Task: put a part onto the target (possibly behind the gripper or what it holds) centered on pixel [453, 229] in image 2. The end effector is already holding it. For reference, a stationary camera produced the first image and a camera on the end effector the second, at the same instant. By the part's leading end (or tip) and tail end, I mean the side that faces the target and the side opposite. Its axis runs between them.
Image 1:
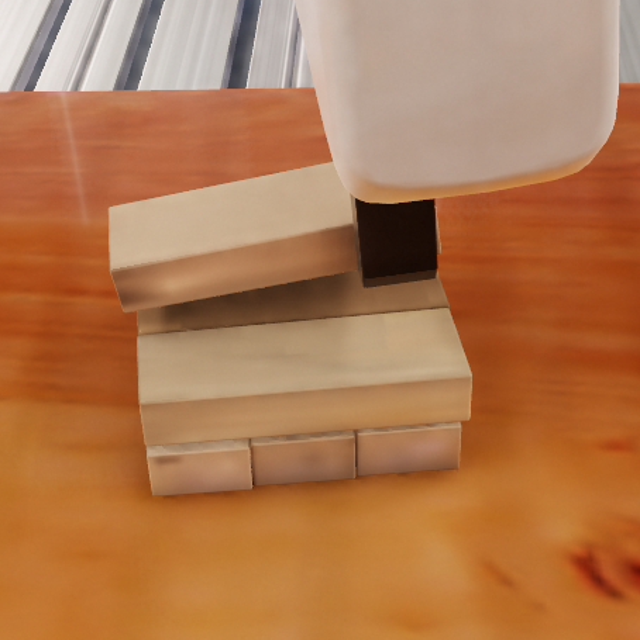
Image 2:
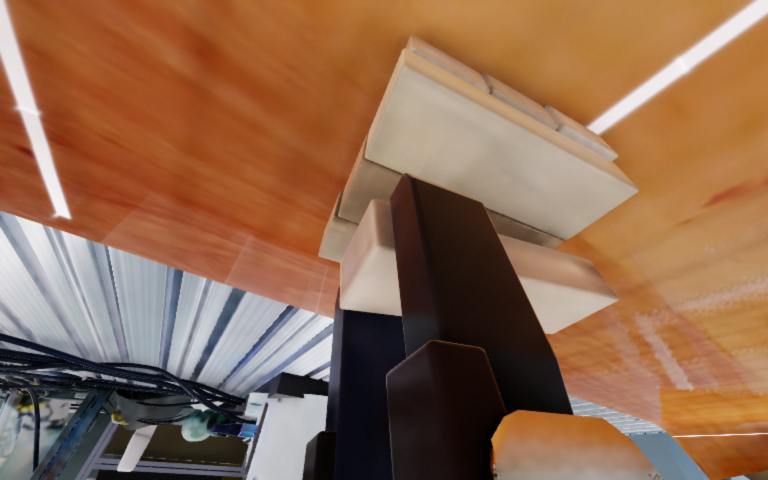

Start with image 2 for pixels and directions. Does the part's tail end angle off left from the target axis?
No
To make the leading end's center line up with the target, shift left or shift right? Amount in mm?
4 mm left
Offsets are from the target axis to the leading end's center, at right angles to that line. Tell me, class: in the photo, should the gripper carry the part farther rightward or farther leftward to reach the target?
It should carry it farther leftward.
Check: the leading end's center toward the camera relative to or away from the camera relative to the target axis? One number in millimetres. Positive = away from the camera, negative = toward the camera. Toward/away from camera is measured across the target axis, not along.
0
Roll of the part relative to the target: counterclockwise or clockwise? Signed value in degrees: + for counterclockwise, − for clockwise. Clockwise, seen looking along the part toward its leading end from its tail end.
0
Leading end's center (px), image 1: (273, 252)
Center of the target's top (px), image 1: (286, 288)
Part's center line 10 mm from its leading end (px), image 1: (266, 221)
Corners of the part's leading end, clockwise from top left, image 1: (121, 249), (420, 191), (442, 255), (123, 314)
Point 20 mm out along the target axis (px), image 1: (282, 224)
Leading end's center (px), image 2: (473, 260)
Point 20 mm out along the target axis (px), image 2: (462, 279)
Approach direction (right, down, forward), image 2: [0.05, -0.74, 0.67]
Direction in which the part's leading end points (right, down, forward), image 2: [-0.10, -0.73, 0.67]
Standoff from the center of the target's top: 14 mm
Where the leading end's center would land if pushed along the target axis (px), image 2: (466, 226)
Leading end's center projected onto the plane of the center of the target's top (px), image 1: (276, 297)
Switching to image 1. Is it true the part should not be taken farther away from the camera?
No
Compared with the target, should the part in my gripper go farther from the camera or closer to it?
It should go farther from the camera.
